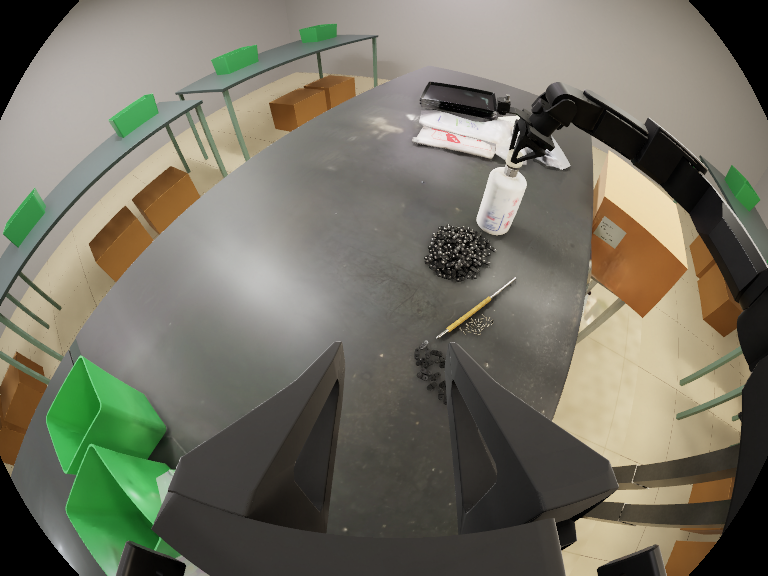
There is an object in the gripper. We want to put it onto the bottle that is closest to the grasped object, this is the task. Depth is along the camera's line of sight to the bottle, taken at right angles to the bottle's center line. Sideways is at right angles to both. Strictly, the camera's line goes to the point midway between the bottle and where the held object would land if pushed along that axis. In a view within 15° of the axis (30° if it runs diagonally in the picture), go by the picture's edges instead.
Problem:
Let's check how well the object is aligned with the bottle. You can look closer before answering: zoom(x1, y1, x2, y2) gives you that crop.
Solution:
zoom(460, 110, 560, 210)
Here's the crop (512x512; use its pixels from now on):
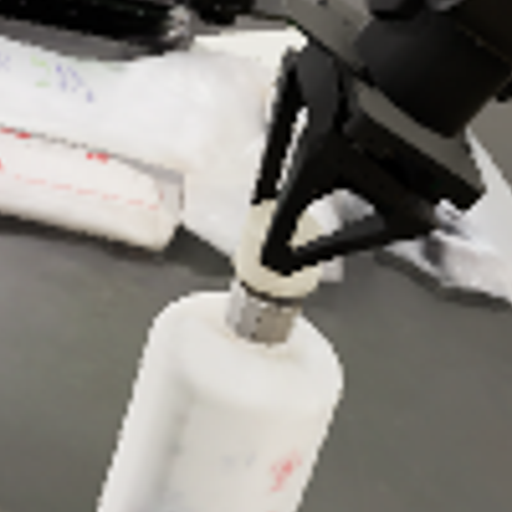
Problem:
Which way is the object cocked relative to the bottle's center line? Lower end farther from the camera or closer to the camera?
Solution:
Farther
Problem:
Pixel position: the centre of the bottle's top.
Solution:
x=268, y=288
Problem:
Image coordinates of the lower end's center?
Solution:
x=276, y=269
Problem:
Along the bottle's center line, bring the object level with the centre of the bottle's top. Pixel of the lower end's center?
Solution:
x=271, y=284
